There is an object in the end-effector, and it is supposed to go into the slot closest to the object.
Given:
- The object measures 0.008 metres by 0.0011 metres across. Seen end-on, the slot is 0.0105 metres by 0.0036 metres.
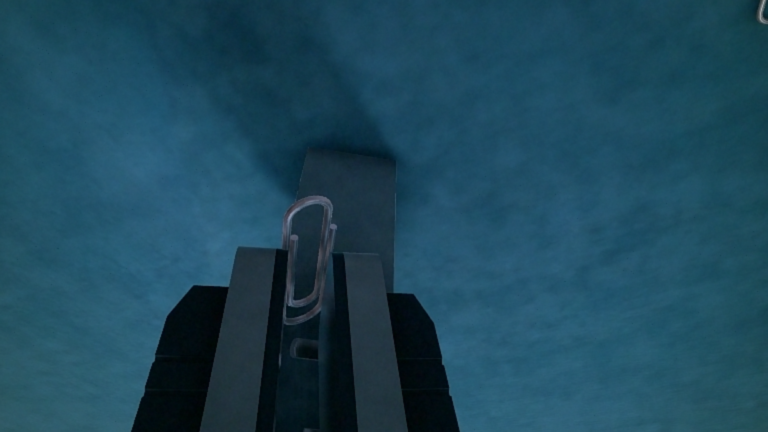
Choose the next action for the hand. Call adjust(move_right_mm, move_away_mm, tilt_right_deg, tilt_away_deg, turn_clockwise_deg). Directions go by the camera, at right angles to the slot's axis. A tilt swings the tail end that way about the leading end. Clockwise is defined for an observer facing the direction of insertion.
adjust(4.5, 0.3, 0, -1, 32)

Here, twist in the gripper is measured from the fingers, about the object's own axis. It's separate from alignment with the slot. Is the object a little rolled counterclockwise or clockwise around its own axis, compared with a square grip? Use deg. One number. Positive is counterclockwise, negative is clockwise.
+25
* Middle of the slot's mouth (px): (323, 351)
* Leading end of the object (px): (301, 321)
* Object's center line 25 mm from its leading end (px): (311, 214)
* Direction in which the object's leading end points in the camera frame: [-0.17, 0.71, 0.68]
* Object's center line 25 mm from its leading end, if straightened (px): (311, 216)
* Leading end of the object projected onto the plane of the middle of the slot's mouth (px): (298, 350)
